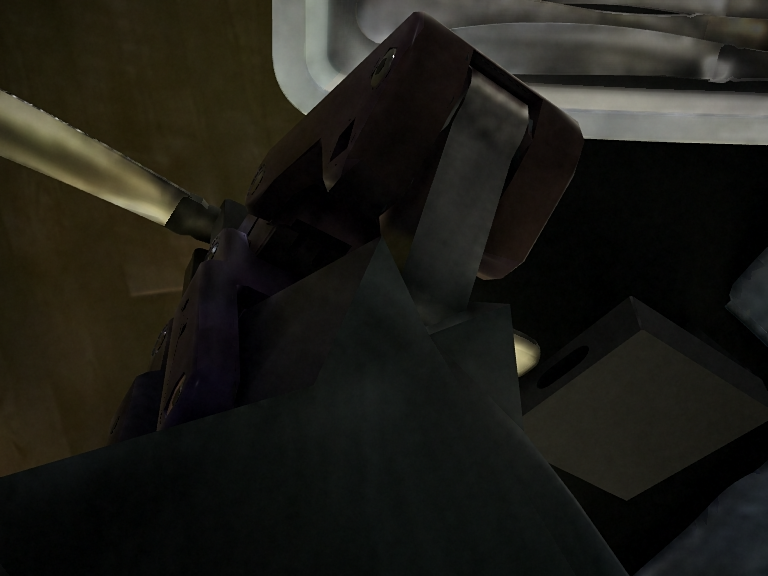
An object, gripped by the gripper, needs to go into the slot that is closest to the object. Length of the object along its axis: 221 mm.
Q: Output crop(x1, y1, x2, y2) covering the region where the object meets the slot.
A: crop(420, 260, 600, 440)
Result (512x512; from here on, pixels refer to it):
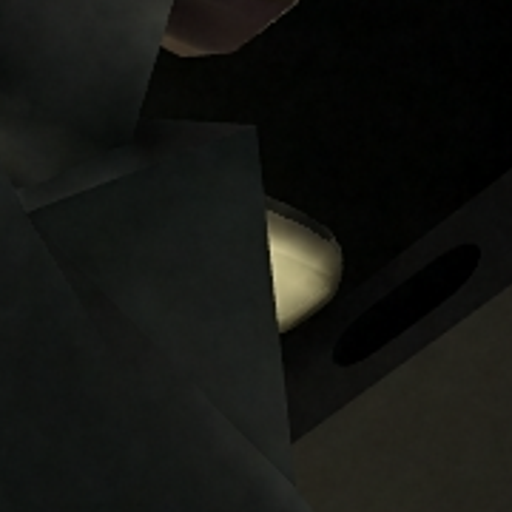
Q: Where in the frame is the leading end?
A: [315, 306]
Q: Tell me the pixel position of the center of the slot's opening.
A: [404, 306]
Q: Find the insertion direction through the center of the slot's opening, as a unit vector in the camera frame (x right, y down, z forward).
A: [0.81, 0.45, 0.37]
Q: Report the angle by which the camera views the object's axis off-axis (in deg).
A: 49.5°
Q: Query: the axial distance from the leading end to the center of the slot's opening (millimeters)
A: 3 mm
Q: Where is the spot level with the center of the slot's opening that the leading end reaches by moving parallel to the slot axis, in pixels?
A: [333, 316]
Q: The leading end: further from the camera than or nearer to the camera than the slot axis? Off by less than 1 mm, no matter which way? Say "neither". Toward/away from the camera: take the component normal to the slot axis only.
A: further
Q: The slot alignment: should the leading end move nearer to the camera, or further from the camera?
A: nearer
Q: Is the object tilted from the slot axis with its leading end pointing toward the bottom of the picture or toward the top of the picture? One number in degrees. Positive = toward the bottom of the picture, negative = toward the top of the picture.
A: -3.4
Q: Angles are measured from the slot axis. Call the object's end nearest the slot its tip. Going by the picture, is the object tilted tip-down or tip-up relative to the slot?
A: tip-up
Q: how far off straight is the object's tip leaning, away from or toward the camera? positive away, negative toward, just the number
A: +5.7°
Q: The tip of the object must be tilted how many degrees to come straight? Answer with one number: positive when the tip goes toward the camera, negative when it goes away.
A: +5.7°
